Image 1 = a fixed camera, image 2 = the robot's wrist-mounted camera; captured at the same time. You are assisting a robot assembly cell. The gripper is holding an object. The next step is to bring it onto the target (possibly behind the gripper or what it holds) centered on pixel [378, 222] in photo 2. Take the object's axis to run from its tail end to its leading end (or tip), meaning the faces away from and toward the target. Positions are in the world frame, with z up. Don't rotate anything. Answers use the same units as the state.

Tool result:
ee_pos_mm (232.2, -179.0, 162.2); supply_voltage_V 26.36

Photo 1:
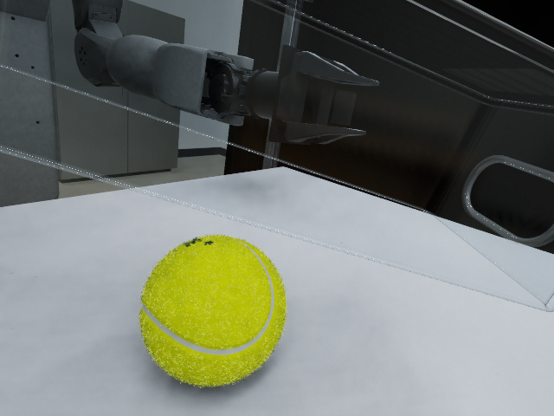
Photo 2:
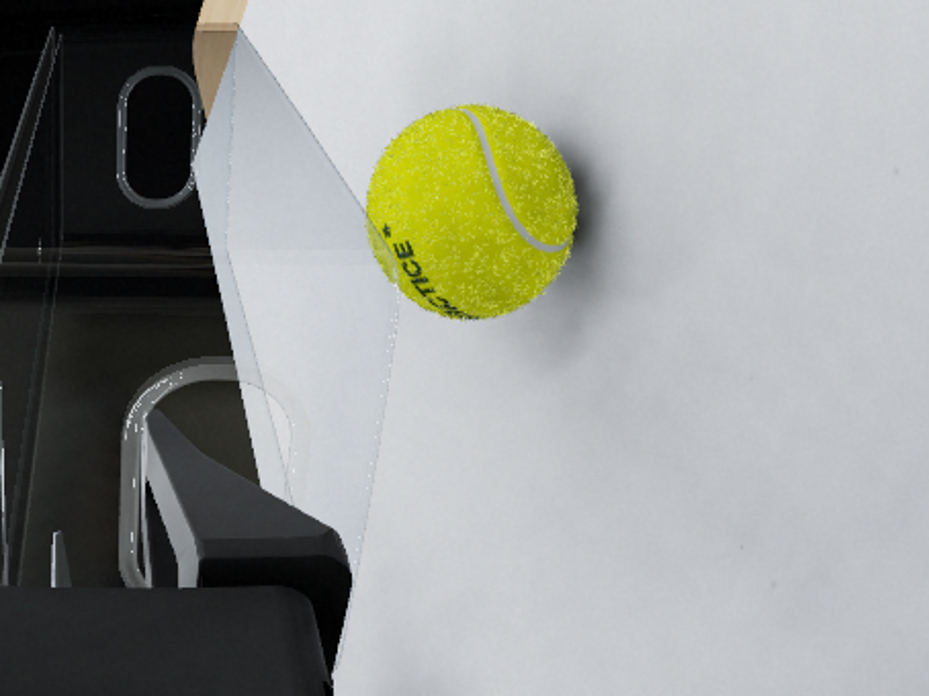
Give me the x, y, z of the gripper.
(232.2, -179.0, 162.2)

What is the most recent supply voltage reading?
26.36 V
